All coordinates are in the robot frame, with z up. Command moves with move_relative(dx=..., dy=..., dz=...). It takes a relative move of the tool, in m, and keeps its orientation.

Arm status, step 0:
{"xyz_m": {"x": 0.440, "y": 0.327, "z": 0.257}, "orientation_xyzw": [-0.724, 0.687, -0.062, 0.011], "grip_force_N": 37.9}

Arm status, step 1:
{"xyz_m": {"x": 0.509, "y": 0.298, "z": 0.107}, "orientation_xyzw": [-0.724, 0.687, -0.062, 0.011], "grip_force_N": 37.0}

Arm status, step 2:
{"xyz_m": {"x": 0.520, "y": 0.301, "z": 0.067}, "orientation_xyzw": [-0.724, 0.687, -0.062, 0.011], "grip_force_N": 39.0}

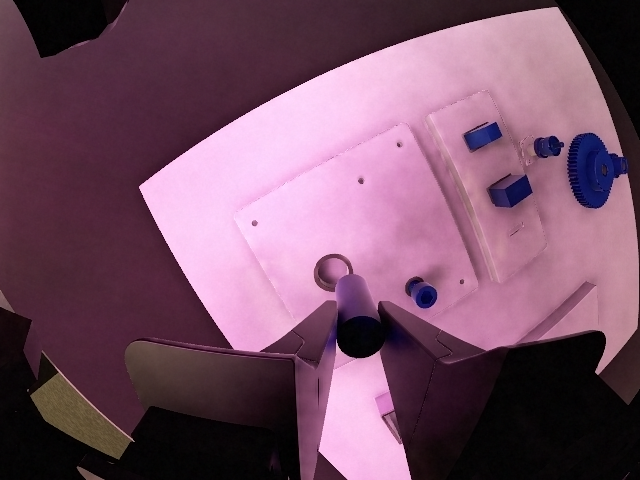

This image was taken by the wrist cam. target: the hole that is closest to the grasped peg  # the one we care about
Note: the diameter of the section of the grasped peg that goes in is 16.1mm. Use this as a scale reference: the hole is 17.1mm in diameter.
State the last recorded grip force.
39.0 N

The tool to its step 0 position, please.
move_relative(dx=-0.080, dy=0.026, dz=0.190)
